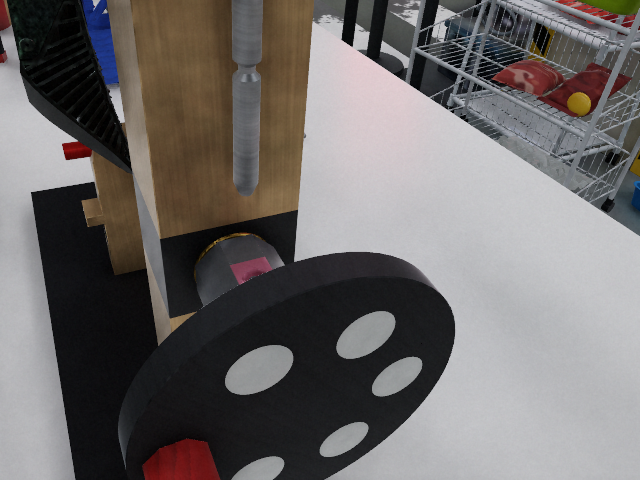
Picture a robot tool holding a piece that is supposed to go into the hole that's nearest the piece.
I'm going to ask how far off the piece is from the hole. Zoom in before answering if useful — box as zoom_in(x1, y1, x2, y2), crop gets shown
zoom_in(110, 0, 450, 340)
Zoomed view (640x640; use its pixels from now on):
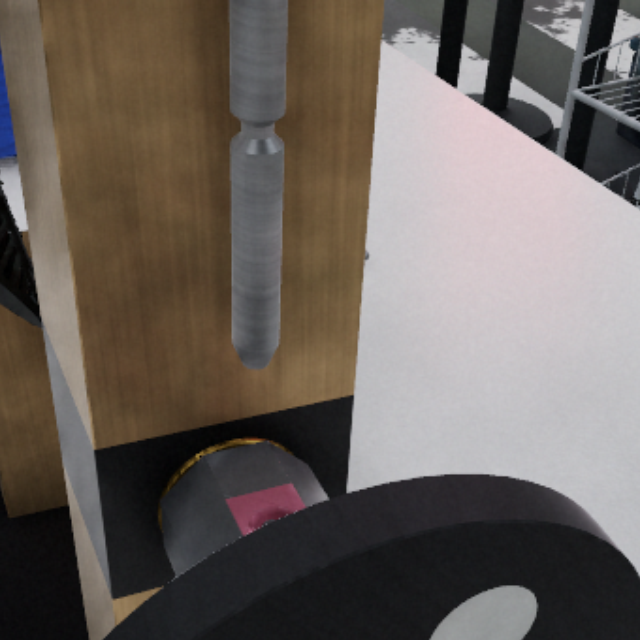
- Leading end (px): [255, 363]
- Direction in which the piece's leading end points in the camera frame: [-0.09, 0.76, 0.64]
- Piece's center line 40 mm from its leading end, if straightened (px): [256, 57]
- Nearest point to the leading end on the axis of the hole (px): [281, 355]
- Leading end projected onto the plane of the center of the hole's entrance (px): [255, 534]

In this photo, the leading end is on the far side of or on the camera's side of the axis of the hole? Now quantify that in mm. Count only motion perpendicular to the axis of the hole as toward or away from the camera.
Camera's side, 2.0 mm
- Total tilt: 1 deg
